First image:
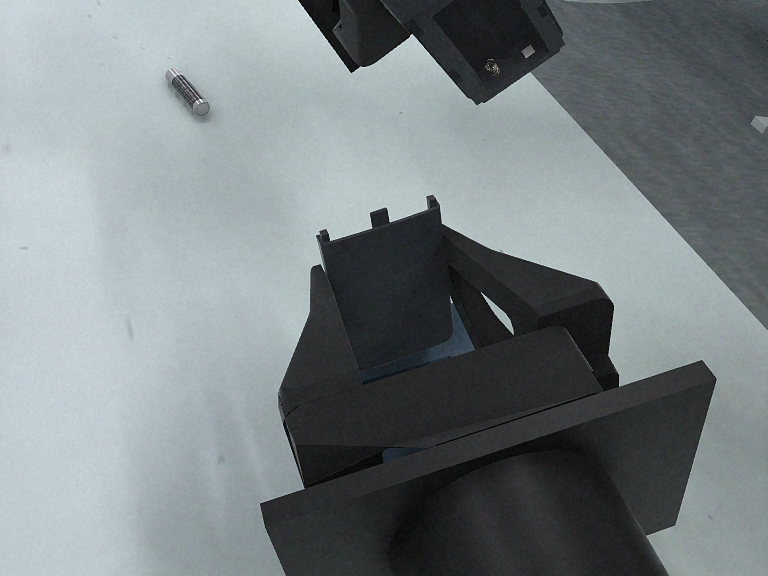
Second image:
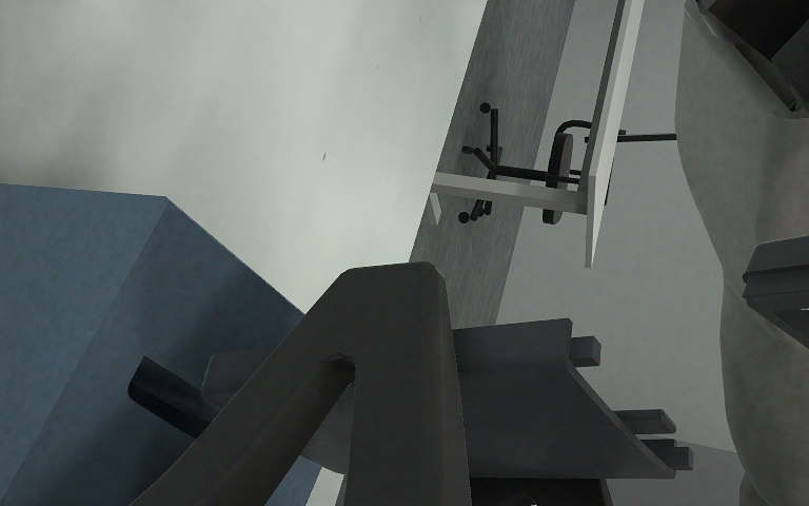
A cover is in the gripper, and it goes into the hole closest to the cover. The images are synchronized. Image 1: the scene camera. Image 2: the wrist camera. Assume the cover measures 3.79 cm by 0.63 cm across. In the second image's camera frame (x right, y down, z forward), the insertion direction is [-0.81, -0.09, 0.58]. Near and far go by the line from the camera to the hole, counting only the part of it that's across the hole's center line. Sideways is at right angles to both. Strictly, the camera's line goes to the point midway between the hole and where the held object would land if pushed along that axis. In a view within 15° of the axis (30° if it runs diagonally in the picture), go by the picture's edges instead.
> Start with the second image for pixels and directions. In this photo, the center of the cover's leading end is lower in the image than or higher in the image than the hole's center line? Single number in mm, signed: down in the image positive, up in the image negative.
-3
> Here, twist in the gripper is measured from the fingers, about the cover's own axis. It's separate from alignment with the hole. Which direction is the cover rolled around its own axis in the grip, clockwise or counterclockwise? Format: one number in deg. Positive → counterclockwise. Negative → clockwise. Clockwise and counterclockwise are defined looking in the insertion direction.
2
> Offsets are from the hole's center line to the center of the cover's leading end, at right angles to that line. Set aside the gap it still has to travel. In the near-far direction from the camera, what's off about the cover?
It's too far from the camera.
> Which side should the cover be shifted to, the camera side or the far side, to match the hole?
The camera side, 1 mm.
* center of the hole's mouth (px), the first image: (402, 378)
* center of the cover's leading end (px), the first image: (402, 353)
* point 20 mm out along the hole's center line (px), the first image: (404, 347)
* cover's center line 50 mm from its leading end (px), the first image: (382, 241)
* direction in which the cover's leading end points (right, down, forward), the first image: [0.14, 0.73, 0.67]
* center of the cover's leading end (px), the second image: (274, 423)
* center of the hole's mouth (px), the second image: (214, 424)
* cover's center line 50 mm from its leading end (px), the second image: (570, 413)
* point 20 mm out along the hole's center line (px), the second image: (304, 451)
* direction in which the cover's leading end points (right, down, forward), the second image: [-0.83, 0.14, 0.54]
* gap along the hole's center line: 12 mm
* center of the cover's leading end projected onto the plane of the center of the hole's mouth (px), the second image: (224, 409)
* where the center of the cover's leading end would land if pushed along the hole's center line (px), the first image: (401, 371)
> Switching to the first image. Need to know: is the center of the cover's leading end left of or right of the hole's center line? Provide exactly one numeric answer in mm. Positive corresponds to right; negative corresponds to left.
-1
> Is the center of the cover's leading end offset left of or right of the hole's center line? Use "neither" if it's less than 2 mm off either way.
neither
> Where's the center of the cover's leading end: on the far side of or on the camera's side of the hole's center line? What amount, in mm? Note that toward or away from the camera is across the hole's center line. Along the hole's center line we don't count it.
far side, 3 mm
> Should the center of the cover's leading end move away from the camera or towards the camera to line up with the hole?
towards
